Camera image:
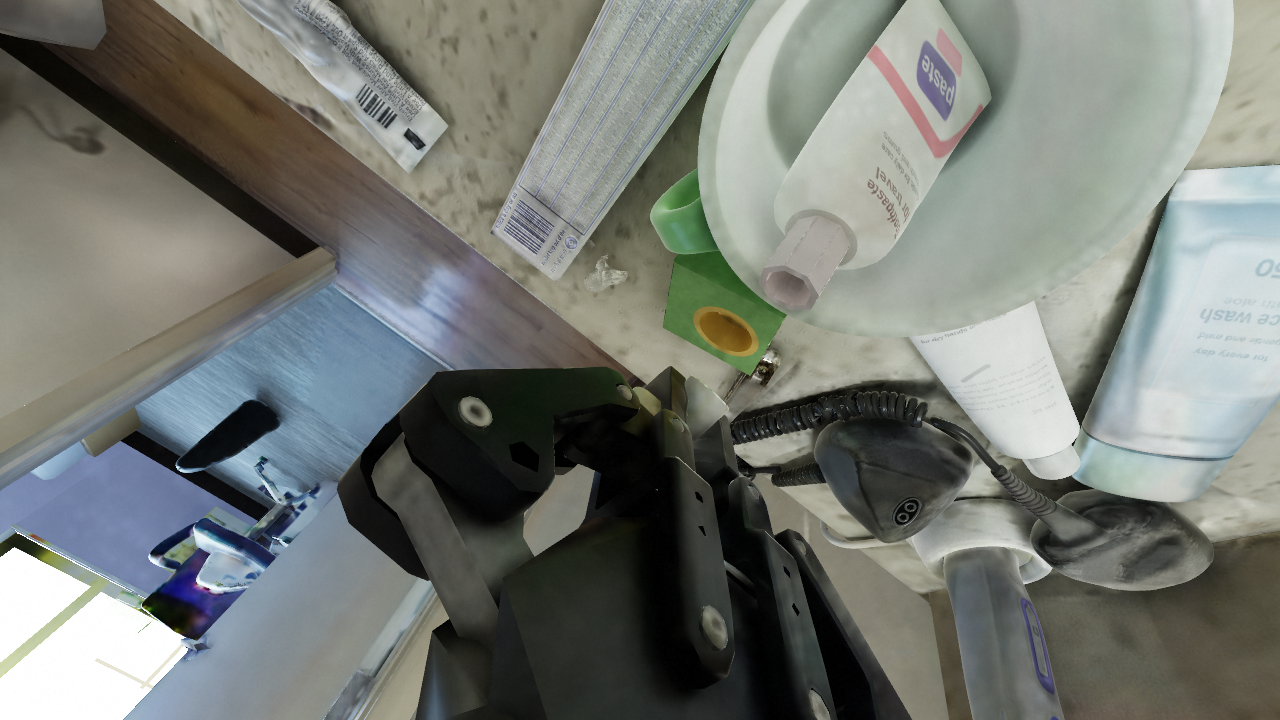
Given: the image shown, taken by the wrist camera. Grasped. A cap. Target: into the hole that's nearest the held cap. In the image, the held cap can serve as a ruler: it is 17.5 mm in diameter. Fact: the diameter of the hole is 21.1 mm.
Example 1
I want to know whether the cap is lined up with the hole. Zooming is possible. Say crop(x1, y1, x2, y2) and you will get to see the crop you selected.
crop(640, 280, 810, 450)
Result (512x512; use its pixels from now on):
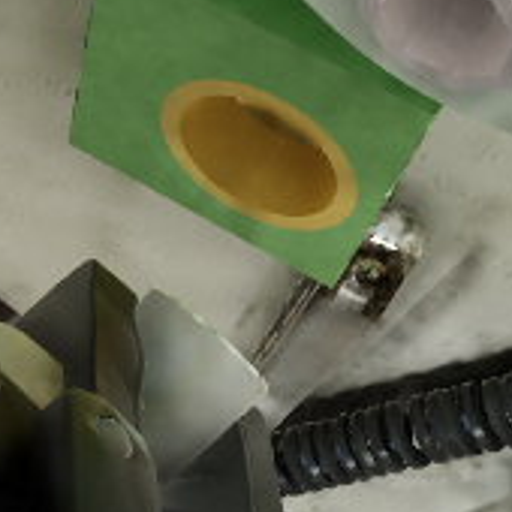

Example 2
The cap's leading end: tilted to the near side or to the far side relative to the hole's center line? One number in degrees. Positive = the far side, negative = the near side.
-21

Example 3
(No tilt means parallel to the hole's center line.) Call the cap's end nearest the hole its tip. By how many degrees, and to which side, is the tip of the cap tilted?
11° to the right

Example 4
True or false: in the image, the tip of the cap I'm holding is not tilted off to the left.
True

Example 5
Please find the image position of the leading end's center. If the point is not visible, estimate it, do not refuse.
(211, 336)

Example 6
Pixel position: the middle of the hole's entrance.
(255, 157)

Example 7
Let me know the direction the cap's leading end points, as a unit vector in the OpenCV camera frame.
[0.68, -0.73, 0.05]

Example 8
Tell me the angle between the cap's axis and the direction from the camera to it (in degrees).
84

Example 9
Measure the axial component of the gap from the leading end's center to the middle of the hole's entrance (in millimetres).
24.0

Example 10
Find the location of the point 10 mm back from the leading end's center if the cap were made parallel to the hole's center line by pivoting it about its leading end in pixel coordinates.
(169, 406)

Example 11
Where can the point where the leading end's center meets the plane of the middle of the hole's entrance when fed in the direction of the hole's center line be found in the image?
(304, 183)
